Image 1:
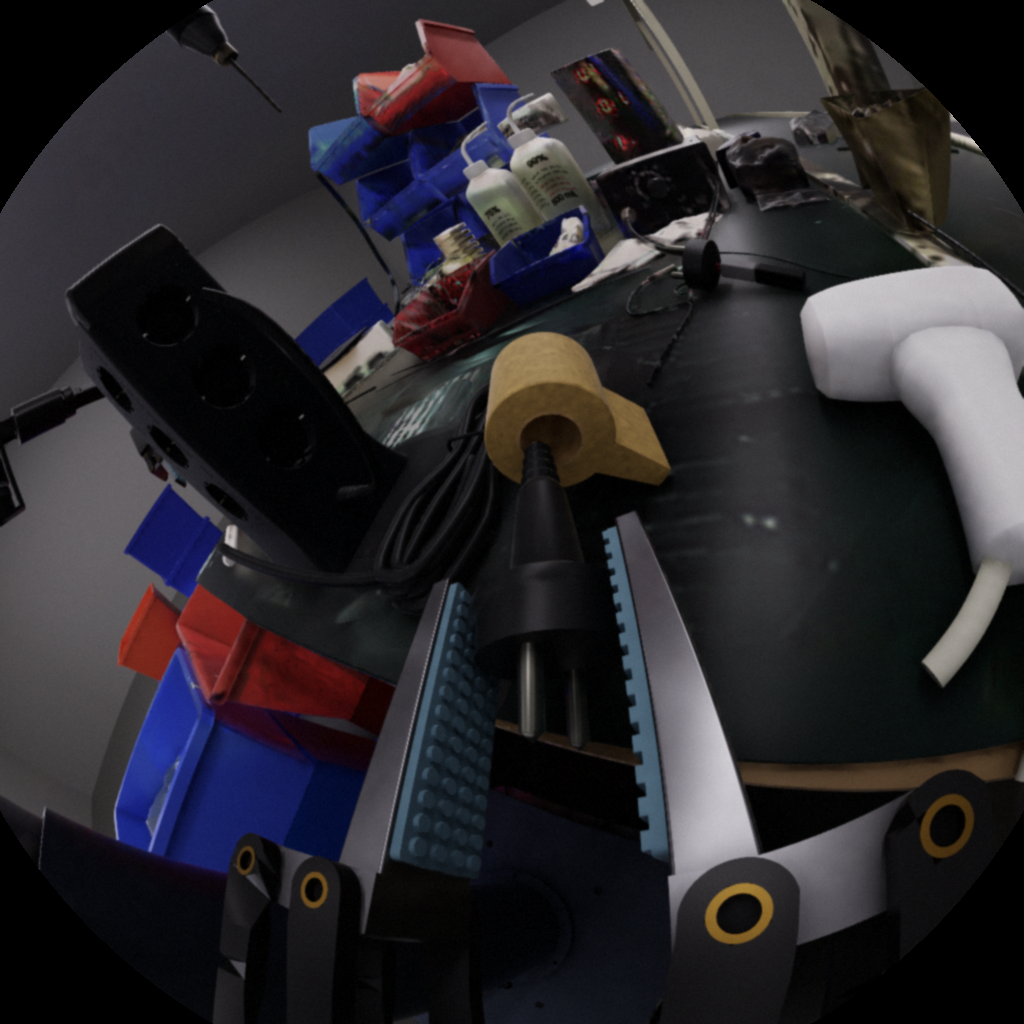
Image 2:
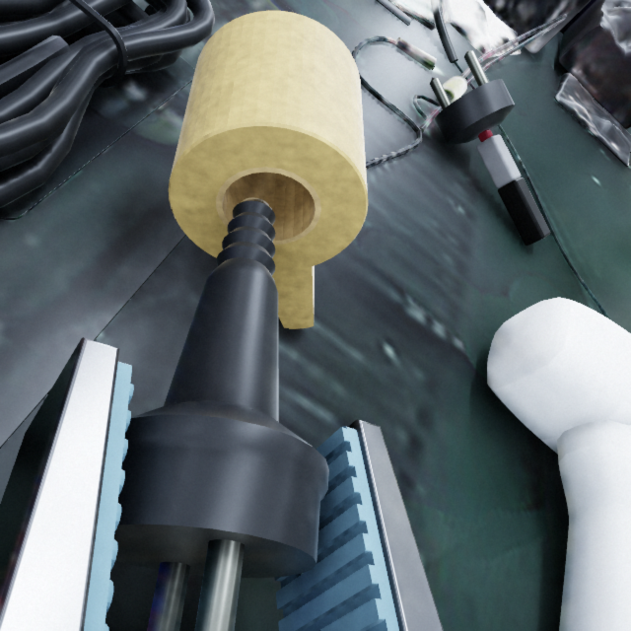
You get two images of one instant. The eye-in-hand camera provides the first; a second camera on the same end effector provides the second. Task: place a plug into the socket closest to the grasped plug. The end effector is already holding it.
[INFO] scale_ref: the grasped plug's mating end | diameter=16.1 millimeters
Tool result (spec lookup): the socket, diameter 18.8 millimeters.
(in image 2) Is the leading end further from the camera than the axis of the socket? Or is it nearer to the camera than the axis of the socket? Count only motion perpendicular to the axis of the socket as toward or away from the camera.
Nearer
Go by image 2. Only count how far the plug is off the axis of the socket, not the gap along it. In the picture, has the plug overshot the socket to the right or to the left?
It has overshot to the left.
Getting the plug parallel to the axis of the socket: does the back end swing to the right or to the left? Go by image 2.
Right
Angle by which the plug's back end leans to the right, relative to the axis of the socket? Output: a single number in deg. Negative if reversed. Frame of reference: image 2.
-2.6
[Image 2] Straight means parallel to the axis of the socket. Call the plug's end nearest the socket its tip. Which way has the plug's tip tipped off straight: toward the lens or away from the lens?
Toward the lens, by 3.3°.
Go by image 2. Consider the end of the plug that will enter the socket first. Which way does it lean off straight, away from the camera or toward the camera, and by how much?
Toward the camera, 3.3°
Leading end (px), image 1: (537, 446)
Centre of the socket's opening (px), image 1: (550, 440)
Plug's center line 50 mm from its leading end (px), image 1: (549, 596)
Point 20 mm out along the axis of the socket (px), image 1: (555, 484)
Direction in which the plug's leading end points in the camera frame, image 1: [-0.01, -0.76, 0.65]
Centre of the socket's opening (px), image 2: (268, 208)
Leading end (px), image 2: (255, 204)
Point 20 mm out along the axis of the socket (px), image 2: (262, 284)
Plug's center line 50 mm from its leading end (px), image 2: (215, 449)
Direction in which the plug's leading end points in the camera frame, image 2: [0.06, -0.83, 0.55]
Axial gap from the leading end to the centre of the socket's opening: 2.7 mm
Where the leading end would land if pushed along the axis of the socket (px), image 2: (256, 195)
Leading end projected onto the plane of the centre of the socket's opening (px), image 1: (537, 441)
